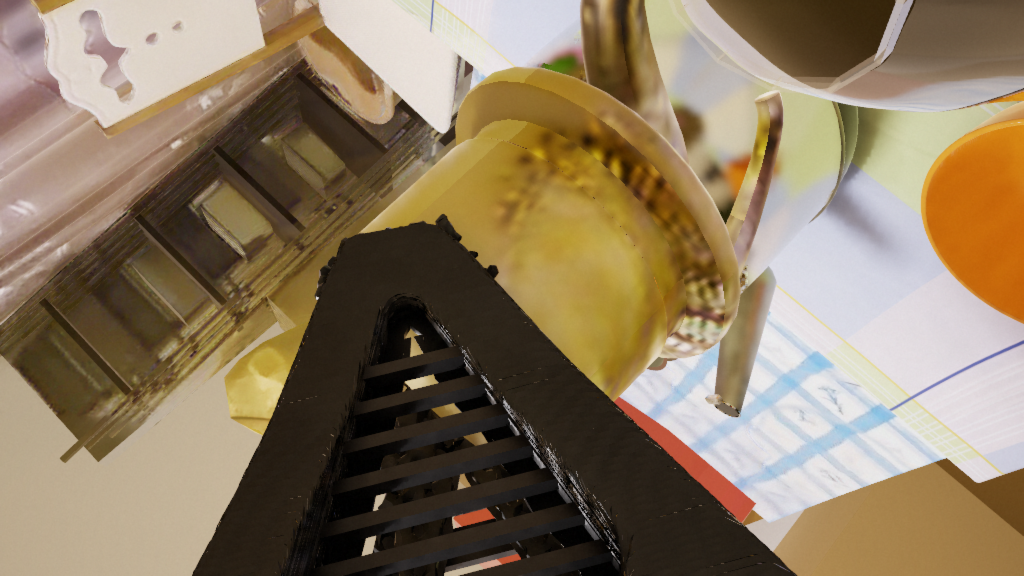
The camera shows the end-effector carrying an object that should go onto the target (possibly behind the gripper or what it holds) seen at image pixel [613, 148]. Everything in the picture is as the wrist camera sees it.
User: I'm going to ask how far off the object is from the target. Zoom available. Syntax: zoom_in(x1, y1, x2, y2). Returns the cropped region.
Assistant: zoom_in(390, 10, 790, 410)
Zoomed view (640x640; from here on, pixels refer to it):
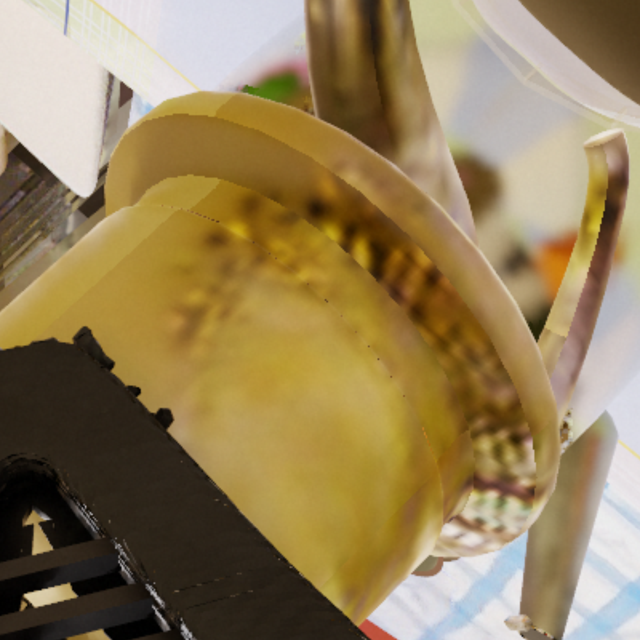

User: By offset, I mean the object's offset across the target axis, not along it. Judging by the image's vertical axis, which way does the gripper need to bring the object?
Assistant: Up

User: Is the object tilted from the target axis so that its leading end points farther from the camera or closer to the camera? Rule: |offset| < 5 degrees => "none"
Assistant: none

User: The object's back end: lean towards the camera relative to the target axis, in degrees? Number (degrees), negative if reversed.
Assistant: 1.1
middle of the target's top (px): (357, 220)
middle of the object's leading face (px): (335, 321)
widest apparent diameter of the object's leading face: 546 px
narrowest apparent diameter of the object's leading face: 278 px
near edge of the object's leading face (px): (460, 212)
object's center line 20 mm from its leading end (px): (220, 430)
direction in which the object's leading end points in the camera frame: [0.67, -0.64, 0.37]
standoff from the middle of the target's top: 11.2 mm
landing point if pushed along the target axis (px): (395, 263)
